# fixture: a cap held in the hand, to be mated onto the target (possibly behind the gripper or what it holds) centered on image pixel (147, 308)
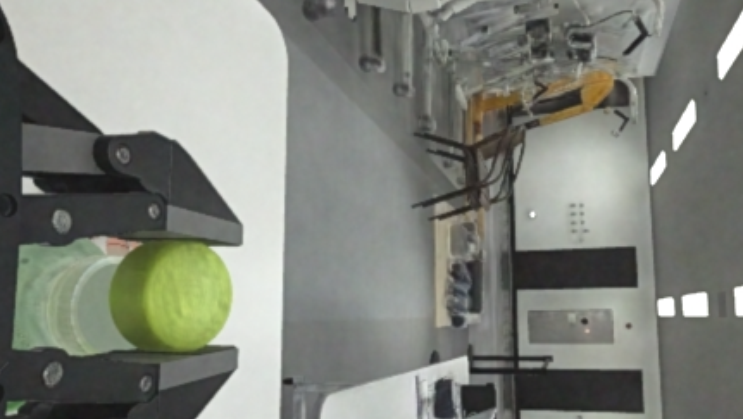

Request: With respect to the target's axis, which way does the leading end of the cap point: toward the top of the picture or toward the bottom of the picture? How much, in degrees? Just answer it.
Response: Up, 1°

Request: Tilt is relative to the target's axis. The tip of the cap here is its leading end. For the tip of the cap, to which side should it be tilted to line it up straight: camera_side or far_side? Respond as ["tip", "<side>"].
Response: ["tip", "camera_side"]

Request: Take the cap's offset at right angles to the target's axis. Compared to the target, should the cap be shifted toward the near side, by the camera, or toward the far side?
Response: Toward the far side, 2 mm.

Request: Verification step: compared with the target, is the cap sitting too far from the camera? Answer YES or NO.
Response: NO
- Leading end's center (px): (162, 295)
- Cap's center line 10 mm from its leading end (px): (189, 295)
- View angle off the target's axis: 48°
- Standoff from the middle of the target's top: 6 mm
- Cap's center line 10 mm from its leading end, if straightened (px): (194, 294)
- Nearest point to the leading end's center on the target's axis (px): (167, 308)
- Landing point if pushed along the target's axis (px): (142, 296)
